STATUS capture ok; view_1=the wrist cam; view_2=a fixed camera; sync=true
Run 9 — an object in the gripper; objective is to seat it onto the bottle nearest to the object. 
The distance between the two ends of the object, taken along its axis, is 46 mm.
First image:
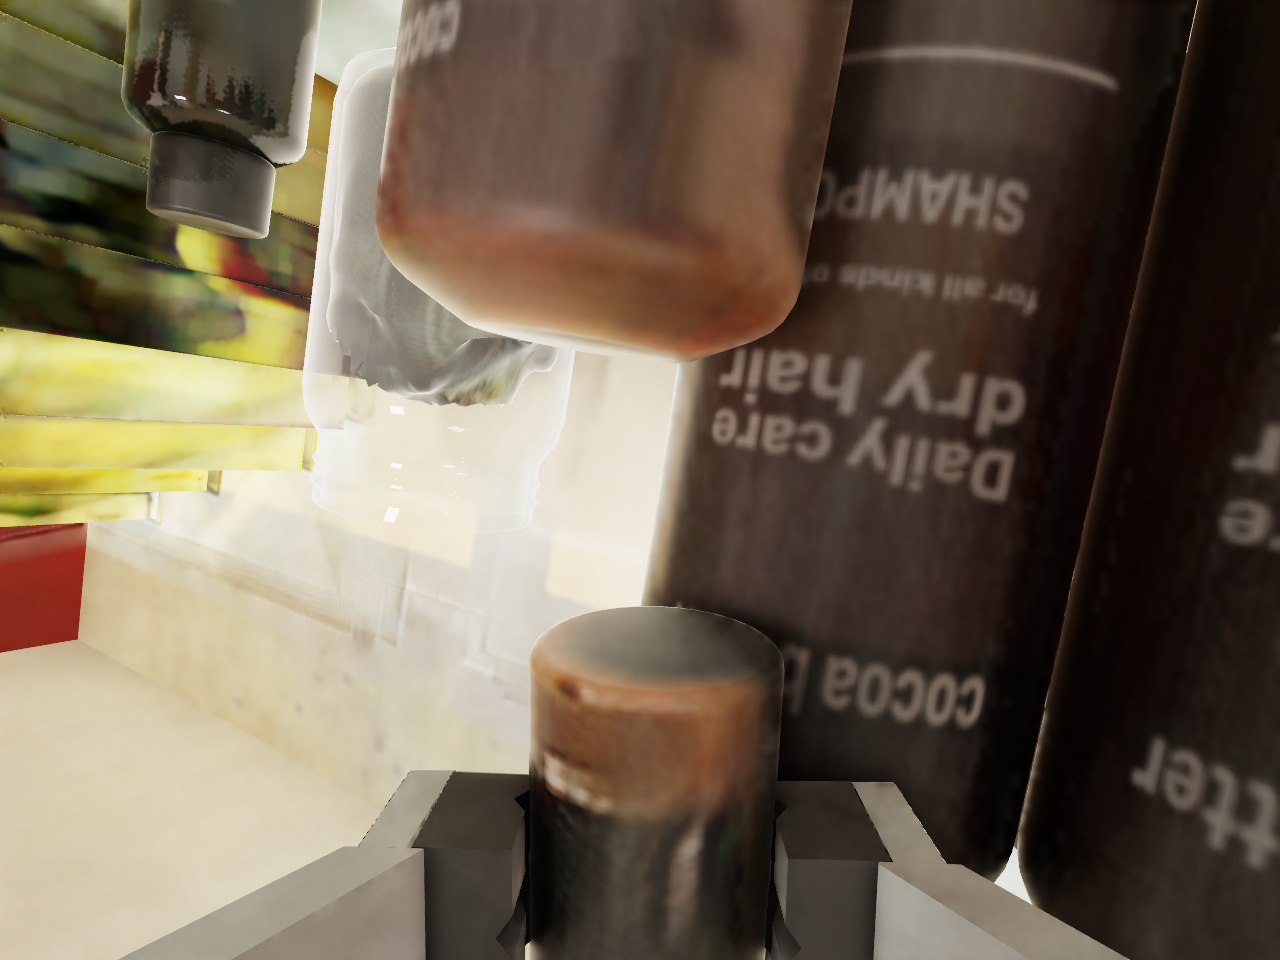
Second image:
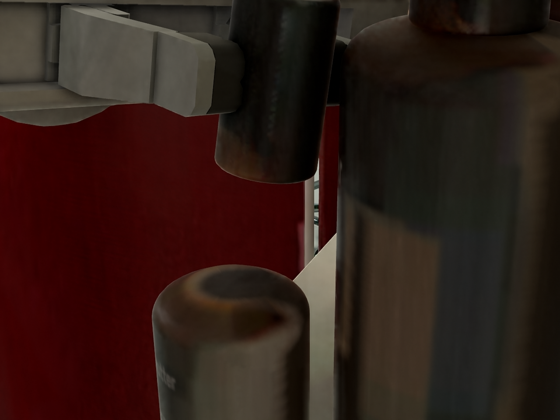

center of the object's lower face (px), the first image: (656, 642)
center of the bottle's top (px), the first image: (581, 344)
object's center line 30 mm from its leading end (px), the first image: (648, 893)
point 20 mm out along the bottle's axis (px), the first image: (554, 531)
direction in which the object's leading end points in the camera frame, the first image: [0.03, -0.99, -0.15]
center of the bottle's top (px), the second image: (230, 283)
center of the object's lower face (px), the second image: (265, 167)
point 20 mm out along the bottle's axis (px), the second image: (228, 215)
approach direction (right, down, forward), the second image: [0.01, 0.92, 0.39]
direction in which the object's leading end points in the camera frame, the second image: [-0.13, 0.92, 0.36]
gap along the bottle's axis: 30.1 mm
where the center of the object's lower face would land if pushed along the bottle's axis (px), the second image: (266, 269)
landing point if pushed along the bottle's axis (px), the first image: (702, 363)

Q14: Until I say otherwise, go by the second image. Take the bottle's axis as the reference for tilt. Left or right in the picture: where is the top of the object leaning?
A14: Right

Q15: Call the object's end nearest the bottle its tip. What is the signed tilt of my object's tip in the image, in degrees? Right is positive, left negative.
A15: -8°

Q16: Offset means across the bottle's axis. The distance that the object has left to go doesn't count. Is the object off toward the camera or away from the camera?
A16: away from the camera

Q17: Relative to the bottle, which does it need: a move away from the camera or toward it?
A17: toward

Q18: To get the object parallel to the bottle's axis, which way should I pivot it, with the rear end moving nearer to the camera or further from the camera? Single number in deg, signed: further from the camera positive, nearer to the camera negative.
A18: -1
